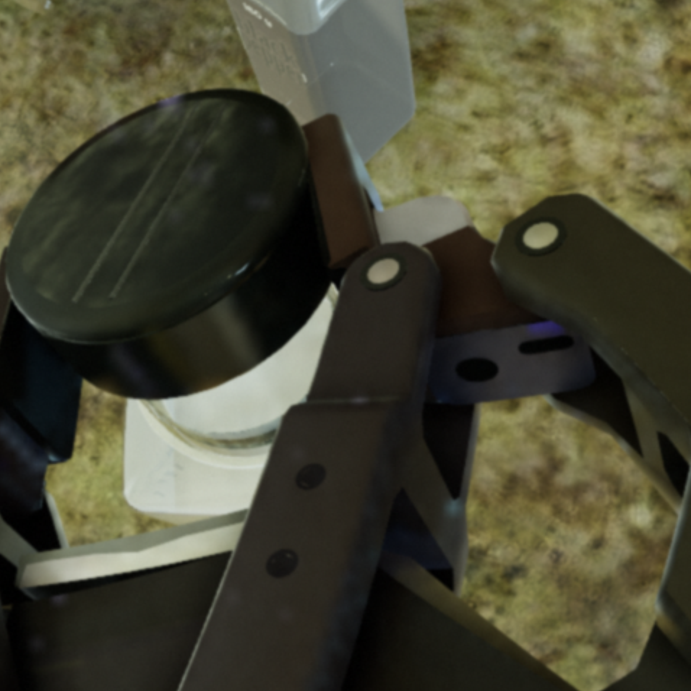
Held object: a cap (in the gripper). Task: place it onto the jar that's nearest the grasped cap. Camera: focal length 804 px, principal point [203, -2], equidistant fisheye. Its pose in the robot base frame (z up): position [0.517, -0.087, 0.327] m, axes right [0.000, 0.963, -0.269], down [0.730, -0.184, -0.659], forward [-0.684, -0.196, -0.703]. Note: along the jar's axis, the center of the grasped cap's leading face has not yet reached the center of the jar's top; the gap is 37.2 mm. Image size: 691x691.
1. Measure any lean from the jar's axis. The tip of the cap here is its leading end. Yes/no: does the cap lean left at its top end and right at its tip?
yes

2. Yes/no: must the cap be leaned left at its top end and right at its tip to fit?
no

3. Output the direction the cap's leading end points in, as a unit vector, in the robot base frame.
[0.31, 0.18, -0.93]

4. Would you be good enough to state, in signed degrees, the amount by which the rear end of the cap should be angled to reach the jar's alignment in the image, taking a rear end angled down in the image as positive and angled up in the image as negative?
+18.3°

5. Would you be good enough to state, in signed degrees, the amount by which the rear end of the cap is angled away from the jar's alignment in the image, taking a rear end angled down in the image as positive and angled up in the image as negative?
-18.3°

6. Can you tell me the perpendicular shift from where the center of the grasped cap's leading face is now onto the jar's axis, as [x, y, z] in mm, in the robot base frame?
[-1.5, -3.8, 0.0]

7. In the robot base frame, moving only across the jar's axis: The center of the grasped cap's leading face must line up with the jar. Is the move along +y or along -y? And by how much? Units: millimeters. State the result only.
4 mm -y

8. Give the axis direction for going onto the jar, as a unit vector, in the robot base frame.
[0.00, 0.00, -1.00]

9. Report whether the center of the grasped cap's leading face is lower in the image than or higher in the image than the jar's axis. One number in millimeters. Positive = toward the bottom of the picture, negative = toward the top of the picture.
2
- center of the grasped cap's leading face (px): [196, 269]
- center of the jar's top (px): [227, 330]
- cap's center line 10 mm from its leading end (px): [170, 232]
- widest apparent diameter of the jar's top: 225 px
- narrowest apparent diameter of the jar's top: 202 px
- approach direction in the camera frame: [0.27, 0.66, 0.70]
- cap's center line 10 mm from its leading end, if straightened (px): [179, 246]
